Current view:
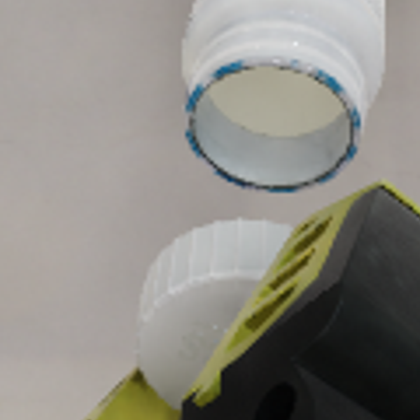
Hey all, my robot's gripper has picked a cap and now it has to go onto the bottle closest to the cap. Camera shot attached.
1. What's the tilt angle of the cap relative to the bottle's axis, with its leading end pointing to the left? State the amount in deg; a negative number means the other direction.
4

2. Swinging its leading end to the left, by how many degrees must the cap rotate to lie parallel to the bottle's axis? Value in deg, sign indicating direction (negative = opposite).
-4

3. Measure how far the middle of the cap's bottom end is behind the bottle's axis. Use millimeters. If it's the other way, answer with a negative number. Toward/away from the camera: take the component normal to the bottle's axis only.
21

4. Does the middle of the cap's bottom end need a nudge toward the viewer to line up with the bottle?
Yes

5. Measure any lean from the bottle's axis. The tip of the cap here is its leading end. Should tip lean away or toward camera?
toward

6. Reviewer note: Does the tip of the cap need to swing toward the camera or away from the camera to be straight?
The tip needs to swing 11° toward the camera.
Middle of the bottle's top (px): [270, 132]
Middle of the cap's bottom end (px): [248, 303]
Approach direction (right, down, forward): [0.18, -0.73, 0.66]
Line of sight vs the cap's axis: 43°
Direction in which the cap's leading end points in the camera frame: [0.10, -0.59, 0.80]
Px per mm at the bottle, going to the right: 5.0
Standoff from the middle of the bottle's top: 27 mm
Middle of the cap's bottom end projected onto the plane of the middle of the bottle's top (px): [263, 204]
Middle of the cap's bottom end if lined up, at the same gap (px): [254, 232]
